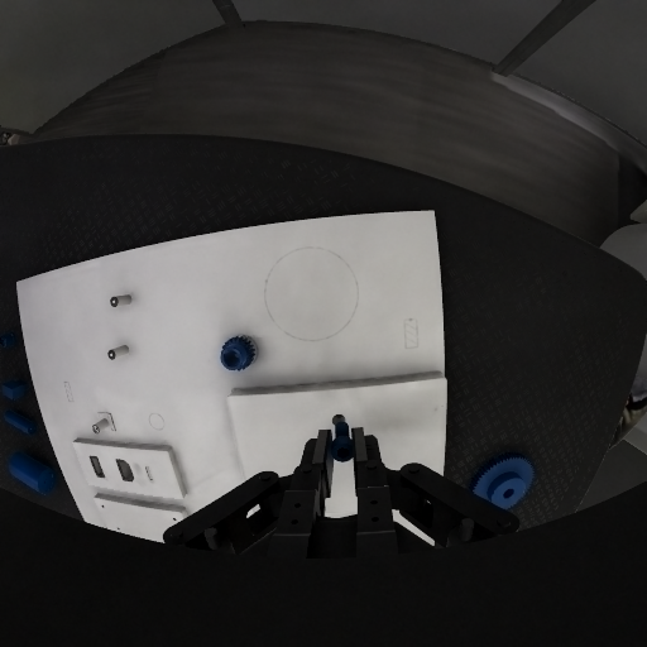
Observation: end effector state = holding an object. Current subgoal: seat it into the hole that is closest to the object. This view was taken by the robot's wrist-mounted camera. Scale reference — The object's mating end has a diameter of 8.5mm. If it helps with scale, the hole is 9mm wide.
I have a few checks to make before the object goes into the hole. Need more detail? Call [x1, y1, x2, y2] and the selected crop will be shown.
[270, 370, 400, 500]
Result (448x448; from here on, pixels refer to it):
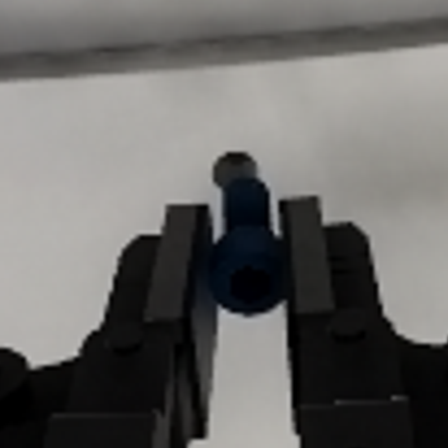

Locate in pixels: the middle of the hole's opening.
(235, 173)

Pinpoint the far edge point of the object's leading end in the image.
(246, 213)

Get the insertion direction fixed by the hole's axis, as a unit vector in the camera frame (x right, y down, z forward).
[0.04, -0.15, 0.99]

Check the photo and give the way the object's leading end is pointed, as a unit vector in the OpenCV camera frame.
[0.03, -0.22, 0.97]

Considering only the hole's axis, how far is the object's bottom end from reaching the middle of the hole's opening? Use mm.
17.8 mm

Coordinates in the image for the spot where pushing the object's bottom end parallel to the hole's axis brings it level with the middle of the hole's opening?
(244, 154)

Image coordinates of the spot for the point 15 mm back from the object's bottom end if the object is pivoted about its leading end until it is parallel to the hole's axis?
(247, 233)

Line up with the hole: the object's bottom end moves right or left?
left

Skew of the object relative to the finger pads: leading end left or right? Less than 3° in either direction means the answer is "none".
none

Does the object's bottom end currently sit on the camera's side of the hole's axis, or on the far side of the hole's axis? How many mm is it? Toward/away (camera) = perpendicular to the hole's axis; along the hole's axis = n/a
4.1 mm to the camera's side

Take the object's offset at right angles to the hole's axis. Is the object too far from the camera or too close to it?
Too close to the camera, by 4.1 mm.

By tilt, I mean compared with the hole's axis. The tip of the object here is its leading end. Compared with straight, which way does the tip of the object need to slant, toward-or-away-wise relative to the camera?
Away from the camera

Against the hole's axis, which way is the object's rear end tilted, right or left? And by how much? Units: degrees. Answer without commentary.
0°

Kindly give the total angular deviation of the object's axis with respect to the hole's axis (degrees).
4
